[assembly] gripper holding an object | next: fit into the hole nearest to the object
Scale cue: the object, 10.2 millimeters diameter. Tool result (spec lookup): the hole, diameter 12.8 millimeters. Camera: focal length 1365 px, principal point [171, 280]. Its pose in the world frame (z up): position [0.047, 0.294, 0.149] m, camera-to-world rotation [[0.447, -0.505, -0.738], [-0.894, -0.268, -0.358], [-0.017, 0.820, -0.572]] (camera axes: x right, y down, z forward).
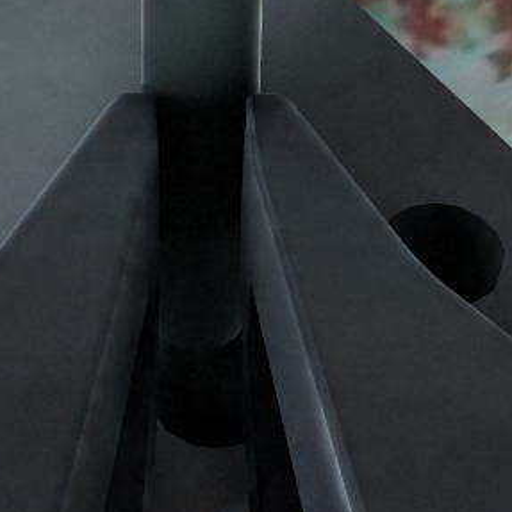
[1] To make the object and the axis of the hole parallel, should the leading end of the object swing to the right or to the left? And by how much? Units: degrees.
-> 0°

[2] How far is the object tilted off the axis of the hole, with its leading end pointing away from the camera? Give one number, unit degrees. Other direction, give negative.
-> 1

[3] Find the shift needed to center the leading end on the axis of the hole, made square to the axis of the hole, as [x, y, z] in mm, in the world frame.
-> [0.8, -1.5, 6.3]

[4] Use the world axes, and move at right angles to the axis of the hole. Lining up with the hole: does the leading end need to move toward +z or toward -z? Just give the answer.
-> +z

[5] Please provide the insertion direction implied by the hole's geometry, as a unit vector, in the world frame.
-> [-0.89, -0.46, 0.00]

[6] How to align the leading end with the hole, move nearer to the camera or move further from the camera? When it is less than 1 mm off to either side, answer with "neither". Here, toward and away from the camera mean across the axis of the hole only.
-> nearer

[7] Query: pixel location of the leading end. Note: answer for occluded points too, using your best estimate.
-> [198, 319]

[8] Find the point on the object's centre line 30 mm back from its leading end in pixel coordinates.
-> [200, 113]

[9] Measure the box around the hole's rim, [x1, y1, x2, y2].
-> [146, 329, 284, 448]

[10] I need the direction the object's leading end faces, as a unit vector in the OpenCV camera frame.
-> [0.01, 0.56, 0.83]

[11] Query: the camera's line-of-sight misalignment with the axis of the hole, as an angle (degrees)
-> 30°

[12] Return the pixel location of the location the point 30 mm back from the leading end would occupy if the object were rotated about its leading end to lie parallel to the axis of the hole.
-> [197, 107]

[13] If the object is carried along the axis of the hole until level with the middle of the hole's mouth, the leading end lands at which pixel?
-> [198, 331]

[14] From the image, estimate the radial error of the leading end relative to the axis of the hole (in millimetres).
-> 6.5 mm
